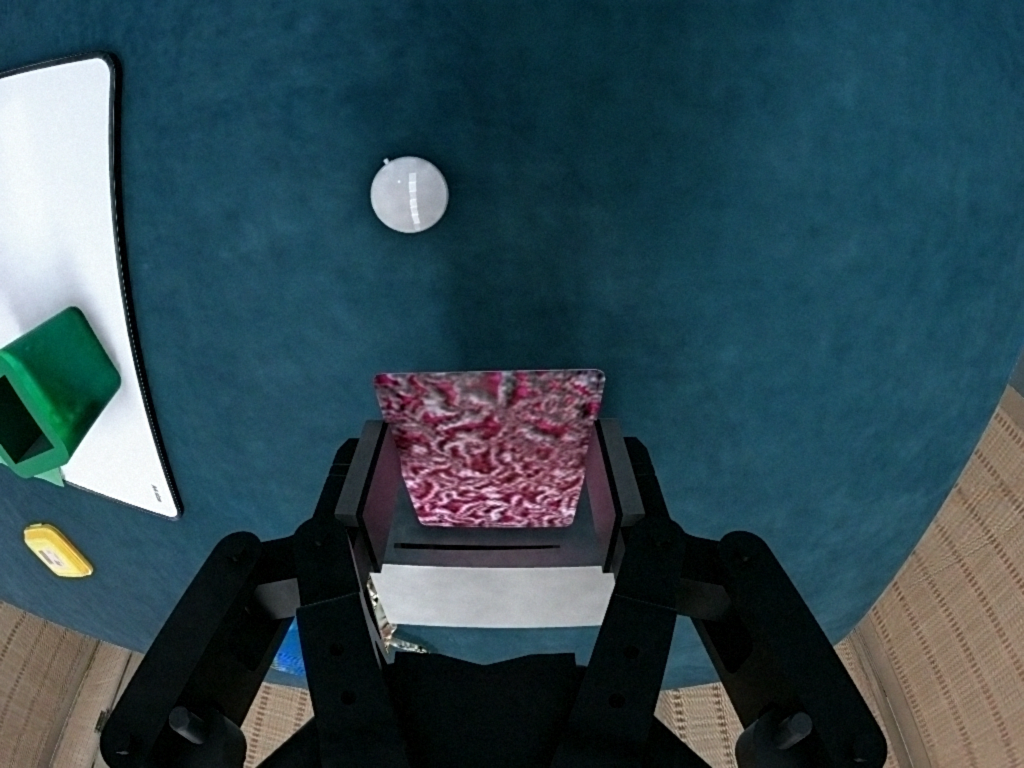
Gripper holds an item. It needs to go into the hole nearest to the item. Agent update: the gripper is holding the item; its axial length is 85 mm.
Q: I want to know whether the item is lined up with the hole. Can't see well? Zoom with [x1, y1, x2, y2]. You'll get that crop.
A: [290, 240, 650, 600]
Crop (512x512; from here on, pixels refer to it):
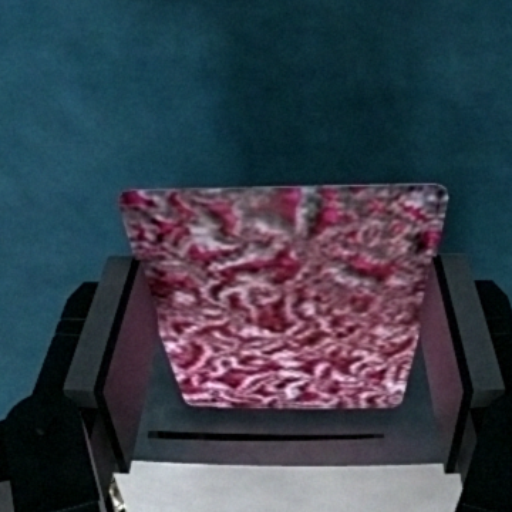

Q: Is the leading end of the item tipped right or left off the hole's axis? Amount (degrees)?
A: right, 1 degree

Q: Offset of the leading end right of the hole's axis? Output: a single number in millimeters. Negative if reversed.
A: +7.9

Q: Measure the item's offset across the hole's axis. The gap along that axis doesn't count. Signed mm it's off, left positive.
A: -7.9 mm

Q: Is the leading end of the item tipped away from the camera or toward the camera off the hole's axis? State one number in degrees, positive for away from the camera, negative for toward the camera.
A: +15
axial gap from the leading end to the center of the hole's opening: 5.0 mm

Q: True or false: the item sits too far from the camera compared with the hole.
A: True

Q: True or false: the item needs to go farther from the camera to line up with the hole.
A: False
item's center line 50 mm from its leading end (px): (287, 304)
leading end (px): (293, 407)
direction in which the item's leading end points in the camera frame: [0.00, 0.66, 0.75]
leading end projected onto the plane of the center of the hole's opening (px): (293, 419)
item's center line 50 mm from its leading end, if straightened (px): (288, 258)
